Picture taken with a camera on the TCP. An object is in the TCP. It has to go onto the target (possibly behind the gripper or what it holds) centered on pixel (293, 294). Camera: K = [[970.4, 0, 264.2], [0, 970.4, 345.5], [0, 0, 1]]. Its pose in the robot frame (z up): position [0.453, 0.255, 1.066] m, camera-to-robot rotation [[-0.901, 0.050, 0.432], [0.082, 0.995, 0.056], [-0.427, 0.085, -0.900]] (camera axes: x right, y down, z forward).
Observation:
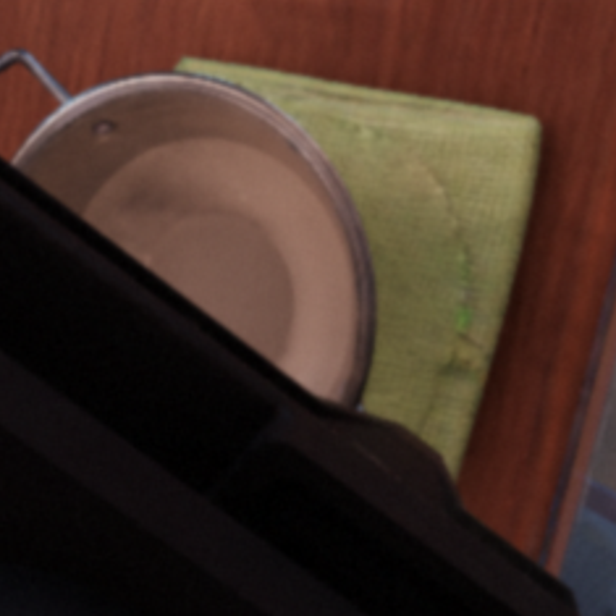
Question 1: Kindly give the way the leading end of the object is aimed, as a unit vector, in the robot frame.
[0.01, -0.01, -1.00]
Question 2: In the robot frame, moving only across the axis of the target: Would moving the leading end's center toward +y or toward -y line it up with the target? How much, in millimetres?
0.3 mm +y
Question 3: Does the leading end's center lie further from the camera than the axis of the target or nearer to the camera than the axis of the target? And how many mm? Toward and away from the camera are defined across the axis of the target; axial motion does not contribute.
6.8 mm further
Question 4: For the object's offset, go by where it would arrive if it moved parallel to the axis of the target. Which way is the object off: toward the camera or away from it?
Away from the camera, 6.8 mm.
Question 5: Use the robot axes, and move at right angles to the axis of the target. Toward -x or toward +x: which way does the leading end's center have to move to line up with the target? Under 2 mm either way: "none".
-x
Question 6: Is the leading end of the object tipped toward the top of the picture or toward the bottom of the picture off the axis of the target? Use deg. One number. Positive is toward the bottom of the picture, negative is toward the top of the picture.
0
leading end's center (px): (217,299)
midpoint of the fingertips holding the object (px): (349,507)
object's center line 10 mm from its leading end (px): (197,301)
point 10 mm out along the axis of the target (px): (277,295)
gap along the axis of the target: 30.0 mm
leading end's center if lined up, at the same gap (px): (242,299)
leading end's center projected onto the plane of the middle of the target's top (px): (270,295)
